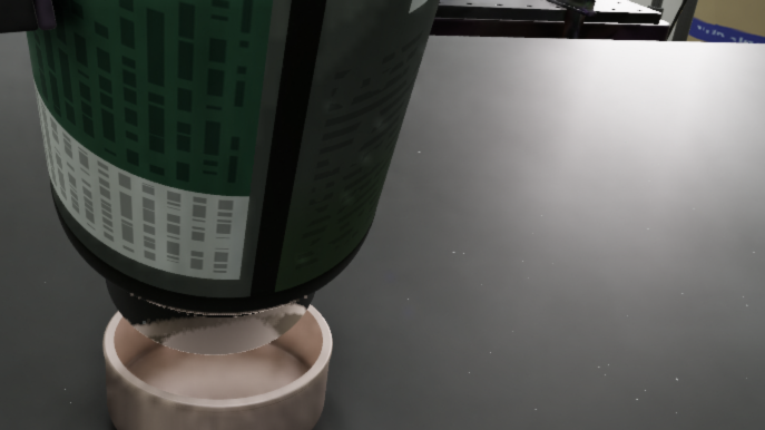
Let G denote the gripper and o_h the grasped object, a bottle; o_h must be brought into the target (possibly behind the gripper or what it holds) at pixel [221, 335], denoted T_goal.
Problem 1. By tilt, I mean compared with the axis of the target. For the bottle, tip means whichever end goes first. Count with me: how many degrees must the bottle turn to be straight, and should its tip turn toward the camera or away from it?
23 degrees, toward the camera.
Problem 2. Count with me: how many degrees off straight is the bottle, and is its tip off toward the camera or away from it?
23 degrees, away from the camera.
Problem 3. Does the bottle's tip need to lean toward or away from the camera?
It needs to lean toward the camera.
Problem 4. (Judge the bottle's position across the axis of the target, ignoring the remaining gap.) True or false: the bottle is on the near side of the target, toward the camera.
False
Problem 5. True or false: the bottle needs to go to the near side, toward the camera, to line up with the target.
True
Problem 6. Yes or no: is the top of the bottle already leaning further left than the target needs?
no
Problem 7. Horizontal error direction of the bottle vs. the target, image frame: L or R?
L
